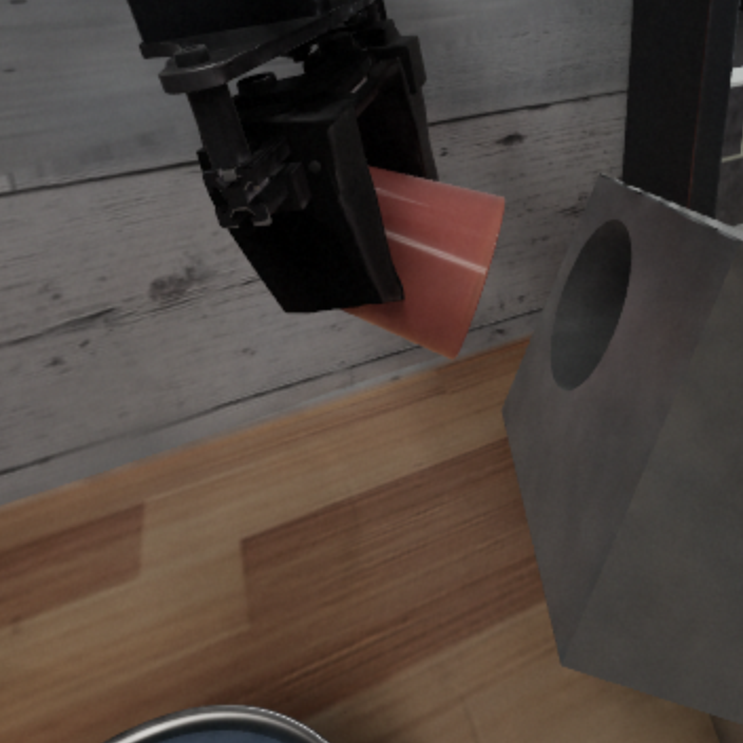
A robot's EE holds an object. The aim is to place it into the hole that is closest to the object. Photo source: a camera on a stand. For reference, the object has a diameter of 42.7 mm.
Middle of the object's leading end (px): (479, 276)

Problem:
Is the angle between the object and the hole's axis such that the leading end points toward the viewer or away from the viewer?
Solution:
Toward

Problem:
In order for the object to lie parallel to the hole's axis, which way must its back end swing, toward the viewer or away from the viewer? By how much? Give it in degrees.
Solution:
Toward, 6°
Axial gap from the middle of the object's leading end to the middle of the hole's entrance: 29.7 mm
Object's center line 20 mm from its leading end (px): (405, 251)
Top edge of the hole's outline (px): (614, 219)
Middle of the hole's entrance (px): (587, 301)
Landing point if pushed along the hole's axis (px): (583, 316)
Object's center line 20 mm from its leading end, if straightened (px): (407, 248)

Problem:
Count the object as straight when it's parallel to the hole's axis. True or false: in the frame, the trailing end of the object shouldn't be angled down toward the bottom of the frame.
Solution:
True

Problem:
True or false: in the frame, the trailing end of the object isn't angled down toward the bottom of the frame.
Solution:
False
